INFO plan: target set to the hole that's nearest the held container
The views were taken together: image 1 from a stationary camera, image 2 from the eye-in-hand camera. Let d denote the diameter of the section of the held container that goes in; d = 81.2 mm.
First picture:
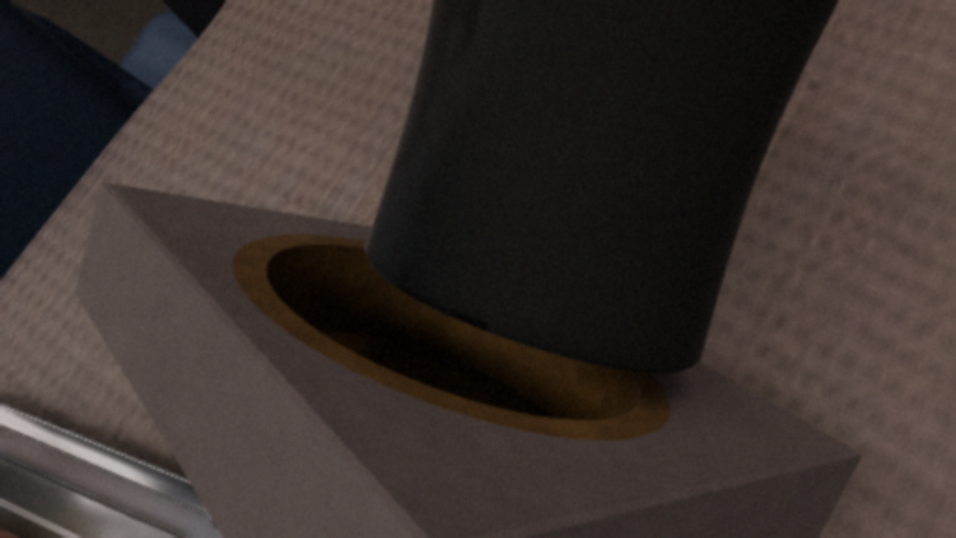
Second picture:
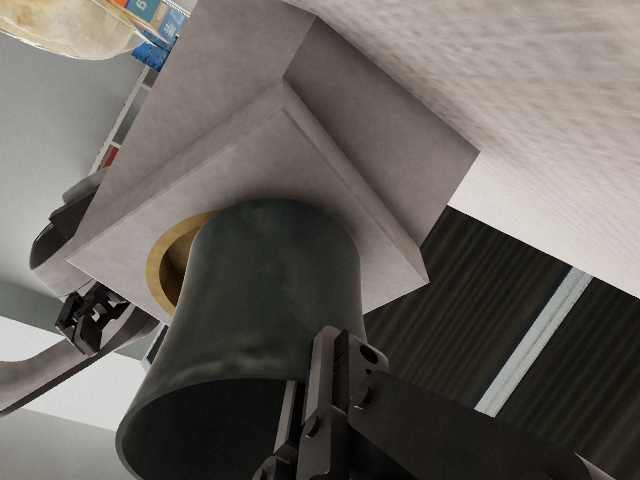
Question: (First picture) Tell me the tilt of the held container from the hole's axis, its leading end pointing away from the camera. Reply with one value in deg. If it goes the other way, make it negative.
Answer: -2
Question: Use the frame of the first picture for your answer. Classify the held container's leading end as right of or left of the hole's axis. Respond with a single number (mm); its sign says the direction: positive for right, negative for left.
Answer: 13.7
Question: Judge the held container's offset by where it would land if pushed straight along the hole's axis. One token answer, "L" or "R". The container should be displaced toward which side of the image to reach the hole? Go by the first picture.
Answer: L
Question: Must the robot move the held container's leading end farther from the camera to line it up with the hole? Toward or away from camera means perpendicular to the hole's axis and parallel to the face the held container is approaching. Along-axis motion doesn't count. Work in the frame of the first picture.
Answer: no
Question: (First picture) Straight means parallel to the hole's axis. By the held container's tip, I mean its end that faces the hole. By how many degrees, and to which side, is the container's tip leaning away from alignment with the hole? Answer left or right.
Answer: 3 degrees, right
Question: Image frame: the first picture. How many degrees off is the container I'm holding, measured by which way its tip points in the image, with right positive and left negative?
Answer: 3°
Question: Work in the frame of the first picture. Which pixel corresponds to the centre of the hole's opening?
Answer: (458, 318)
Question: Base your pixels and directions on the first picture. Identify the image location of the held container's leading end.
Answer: (529, 303)
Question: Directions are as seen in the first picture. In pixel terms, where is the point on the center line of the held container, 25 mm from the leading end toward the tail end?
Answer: (562, 202)
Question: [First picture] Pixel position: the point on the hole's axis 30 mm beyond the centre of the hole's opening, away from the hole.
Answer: (506, 186)
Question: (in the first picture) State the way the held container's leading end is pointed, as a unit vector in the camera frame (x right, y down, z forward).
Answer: [-0.30, 0.94, 0.18]
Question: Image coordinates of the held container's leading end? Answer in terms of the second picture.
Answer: (275, 264)
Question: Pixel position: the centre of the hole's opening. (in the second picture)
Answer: (242, 281)
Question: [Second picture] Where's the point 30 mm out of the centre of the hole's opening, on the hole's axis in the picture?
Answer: (239, 329)
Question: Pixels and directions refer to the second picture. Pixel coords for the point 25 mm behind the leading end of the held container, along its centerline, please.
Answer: (273, 302)
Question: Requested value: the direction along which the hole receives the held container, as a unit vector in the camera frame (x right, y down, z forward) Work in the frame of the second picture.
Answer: [-0.06, -0.67, 0.74]
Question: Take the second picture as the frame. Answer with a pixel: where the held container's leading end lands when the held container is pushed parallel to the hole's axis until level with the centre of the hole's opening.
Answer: (275, 258)
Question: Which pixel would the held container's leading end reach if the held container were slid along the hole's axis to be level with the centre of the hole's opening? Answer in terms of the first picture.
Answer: (523, 318)
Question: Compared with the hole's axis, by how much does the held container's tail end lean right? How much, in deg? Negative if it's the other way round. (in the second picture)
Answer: -2
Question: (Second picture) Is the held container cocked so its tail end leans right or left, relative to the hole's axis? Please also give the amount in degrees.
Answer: 2 degrees left
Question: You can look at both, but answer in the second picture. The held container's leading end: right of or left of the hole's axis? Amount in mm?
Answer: 15.9 mm right
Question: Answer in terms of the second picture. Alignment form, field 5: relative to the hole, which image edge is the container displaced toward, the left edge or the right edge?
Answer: Right edge
